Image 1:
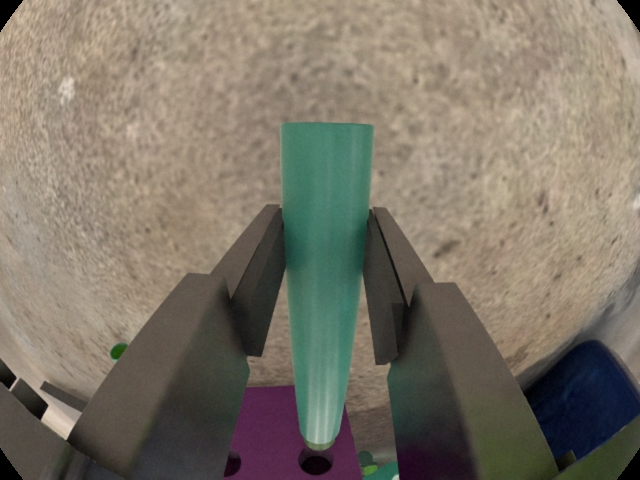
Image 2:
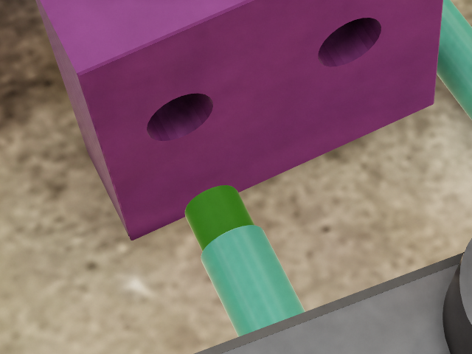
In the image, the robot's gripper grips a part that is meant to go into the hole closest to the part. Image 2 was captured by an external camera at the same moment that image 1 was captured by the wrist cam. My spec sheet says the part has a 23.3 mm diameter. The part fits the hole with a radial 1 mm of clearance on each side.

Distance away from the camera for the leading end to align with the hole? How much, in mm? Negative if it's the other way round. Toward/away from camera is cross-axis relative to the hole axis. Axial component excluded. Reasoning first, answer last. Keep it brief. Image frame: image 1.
Image 1: leading end at x=319, y=437, hole at x=315, y=459
Image 2: leading end at x=210, y=201, hole at x=180, y=117
Let g be the gap along the axis, d the offset away from image 1's camera, and s the offset to the right in image 1
s ≈ 2.7 mm
In image 1 it looks 15.3 mm out along the axis: 0.25 g + 0.97 d - 0.02 s = 15.3
In image 2 it looks 30.3 mm out along the axis: 0.86 g + 0.5 d - 0.13 s = 30.3
Solving: g = 31.1 mm, d = 7.8 mm
Final answer: -7.8
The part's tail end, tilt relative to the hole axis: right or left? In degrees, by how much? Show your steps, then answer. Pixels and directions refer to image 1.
Leading end at x=319, y=437
50 mm back along its center line: x=320, y=402
If it were straight, that would be at x=319, y=405
The difference has a component of 1.4 px right
At about 2.05 px/mm, that's 1.4 / 2.05 = 0.7 mm
Its tail end leans asin(0.7 / 50) = 1° that way, so its leading end points left
Final answer: right, 1 degree
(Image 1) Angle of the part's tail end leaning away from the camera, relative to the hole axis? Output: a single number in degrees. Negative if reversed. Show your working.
If it were straight, the part would be seen about 19° from end-on
It's seen about 22° from end-on
Its tail end leans 22 - 19 = 3° away from the camera, so its leading end points toward the camera
Final answer: 3
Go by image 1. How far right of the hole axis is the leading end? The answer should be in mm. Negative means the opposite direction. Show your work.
Leading end at x=319, y=437, hole at x=315, y=459
Gap along the axis ≈ 31.2 mm
Pushed straight in, it lands at x=319, y=450
Its miss has a component of 3.7 px right
Scale that way ≈ 1.4 px/mm
Offset = 3.7 / 1.4 = 2.6 mm
Final answer: 2.6
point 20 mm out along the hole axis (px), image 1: x=315, y=452
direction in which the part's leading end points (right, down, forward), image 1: [-0.01, 0.90, 0.43]
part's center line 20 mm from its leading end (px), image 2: x=234, y=249
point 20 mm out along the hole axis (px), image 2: x=203, y=161
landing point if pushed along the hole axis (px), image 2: x=173, y=132
